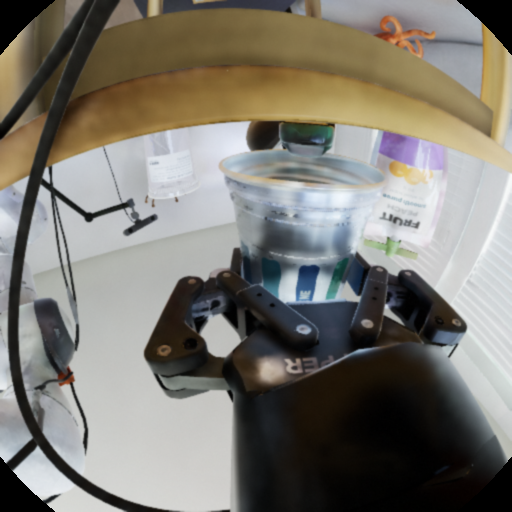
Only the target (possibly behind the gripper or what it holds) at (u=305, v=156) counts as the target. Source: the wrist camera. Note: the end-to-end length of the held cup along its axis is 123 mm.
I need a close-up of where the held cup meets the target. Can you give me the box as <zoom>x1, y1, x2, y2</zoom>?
<zoom>210, 10, 500, 300</zoom>
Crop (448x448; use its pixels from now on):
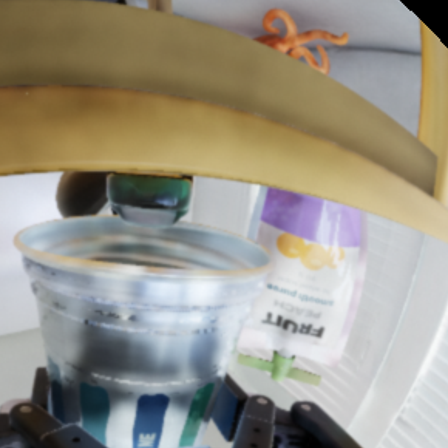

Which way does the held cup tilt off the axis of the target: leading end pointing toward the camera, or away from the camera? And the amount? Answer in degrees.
Away, 1.4°

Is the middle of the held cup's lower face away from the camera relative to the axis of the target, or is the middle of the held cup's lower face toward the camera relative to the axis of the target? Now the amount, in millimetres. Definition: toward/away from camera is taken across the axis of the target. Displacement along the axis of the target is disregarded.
Hard to tell from this view: probably between 8.0 mm toward and 6.0 mm away. A closer look or another angle would help.
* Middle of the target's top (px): (148, 226)
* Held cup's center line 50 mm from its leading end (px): (136, 349)
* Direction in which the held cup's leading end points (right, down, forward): [-0.01, -0.82, -0.58]
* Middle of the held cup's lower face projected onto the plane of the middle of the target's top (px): (146, 226)
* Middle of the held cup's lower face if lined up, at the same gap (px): (147, 231)
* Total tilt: 1.5°
